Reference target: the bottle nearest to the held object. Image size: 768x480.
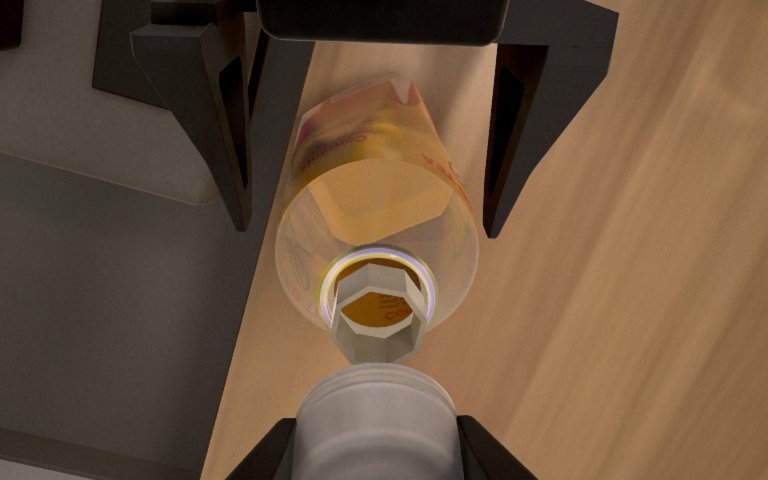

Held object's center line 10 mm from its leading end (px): (377, 469)
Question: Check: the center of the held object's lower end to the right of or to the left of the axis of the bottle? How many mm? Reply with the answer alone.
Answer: 1 mm left
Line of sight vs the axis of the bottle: 31.4 degrees
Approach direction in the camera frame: [-0.02, -0.39, 0.92]
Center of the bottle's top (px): (378, 329)
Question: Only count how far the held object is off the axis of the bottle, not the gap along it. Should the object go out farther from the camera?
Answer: Yes
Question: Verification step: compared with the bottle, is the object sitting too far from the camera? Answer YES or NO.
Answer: NO
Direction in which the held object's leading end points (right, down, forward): [-0.03, -0.48, 0.88]
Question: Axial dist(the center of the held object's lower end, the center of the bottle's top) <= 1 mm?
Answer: No
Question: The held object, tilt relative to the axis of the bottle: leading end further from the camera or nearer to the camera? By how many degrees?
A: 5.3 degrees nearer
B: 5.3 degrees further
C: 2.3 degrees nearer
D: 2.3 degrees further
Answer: A
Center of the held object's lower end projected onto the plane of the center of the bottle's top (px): (375, 321)
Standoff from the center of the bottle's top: 37 mm
